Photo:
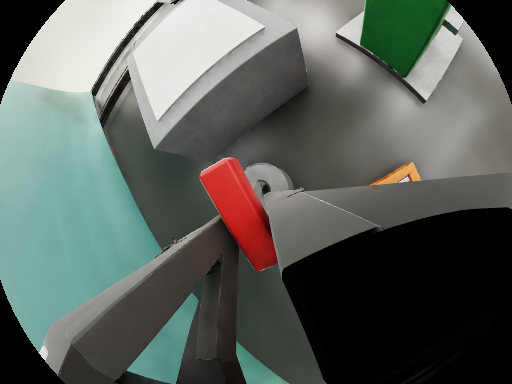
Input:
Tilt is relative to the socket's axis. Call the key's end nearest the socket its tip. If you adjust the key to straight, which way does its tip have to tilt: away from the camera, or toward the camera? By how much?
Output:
Toward the camera, 16 degrees

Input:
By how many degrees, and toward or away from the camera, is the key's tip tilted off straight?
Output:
16 degrees, away from the camera.

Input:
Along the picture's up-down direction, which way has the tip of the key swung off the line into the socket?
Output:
Upward

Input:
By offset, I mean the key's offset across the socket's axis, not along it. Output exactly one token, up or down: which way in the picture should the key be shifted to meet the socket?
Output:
down

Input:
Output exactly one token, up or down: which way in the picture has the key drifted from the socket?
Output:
up

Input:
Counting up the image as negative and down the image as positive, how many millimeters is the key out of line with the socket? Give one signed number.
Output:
-3.1 mm

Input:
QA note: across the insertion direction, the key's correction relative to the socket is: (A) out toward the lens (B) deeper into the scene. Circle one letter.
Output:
A

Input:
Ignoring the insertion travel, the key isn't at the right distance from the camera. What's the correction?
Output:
Bring it closer to the camera.

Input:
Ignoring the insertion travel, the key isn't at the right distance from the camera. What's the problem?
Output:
It's too far from the camera.
